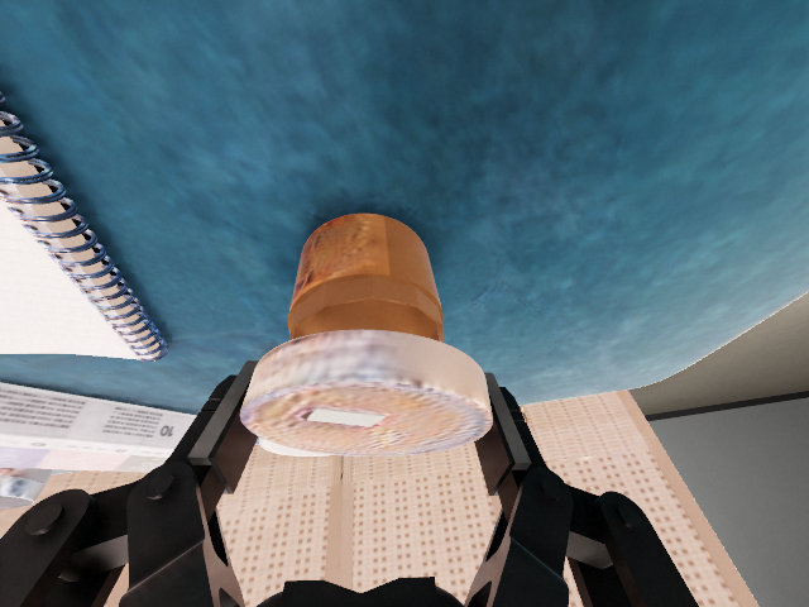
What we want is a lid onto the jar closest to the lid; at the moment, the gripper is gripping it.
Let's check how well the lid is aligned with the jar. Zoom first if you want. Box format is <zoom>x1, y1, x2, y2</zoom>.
<zoom>130, 180, 490, 540</zoom>
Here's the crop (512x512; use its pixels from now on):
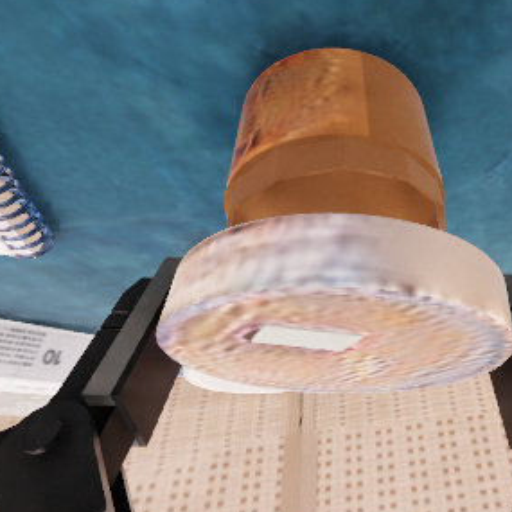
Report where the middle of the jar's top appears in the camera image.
(340, 240)
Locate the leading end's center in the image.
(346, 300)
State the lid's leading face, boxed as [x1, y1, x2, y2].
[179, 210, 504, 347]
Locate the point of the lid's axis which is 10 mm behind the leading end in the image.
(343, 338)
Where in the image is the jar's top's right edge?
(446, 234)
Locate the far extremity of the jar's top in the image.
(342, 288)
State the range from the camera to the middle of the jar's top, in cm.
13.7 cm
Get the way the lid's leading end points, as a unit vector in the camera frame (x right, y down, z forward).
[-0.01, -0.76, 0.65]
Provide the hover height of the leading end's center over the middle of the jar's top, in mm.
28.8
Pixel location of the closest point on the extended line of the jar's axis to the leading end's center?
(342, 322)
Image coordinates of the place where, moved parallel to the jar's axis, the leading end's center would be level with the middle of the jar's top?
(342, 213)
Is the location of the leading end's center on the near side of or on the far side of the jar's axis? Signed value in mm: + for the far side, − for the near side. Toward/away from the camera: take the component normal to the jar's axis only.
-16.1
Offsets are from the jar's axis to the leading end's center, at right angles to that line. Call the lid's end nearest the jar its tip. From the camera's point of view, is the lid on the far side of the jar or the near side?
The near side
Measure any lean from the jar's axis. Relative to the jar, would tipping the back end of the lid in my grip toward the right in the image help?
Yes
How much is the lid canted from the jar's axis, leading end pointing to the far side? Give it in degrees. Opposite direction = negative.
-1
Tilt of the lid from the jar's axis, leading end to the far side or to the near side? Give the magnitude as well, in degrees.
1° to the near side
